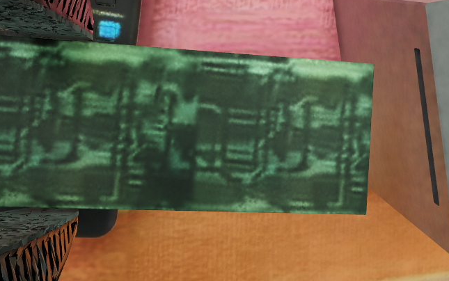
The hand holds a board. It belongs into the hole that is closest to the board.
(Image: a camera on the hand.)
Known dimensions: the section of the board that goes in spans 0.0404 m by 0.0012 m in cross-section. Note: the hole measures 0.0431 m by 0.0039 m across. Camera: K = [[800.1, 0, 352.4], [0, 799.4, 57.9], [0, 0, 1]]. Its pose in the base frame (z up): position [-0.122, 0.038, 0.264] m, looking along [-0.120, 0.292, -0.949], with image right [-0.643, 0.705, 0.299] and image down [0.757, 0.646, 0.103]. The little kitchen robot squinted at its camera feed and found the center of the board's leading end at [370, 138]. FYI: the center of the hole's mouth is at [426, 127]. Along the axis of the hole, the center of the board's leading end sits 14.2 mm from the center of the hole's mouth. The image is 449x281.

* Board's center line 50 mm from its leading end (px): [180, 129]
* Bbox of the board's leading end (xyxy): [365, 63, 374, 214]
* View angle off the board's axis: 73°
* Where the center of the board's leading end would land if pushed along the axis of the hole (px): [418, 128]
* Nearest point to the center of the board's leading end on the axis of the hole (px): [376, 138]
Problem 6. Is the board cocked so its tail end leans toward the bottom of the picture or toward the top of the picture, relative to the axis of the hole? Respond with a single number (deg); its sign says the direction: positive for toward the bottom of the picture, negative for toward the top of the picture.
-14
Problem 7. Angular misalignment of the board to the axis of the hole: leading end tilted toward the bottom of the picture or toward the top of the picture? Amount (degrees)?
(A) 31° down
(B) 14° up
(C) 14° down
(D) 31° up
C
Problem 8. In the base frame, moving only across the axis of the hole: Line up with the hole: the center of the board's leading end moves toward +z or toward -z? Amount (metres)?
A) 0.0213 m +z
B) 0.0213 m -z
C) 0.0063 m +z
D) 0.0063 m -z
C
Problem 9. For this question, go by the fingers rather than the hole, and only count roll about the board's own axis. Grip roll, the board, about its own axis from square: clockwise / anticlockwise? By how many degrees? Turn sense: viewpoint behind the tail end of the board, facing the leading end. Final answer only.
0°
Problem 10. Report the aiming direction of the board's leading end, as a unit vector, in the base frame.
[-0.59, 0.80, 0.04]
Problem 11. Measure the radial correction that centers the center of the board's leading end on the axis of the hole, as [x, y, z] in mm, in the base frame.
[-0.9, -1.1, 6.3]
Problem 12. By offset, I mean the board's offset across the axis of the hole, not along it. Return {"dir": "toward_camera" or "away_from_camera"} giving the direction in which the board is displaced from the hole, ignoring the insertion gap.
{"dir": "away_from_camera"}
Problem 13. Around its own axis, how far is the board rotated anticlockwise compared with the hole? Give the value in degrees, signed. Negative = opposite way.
10
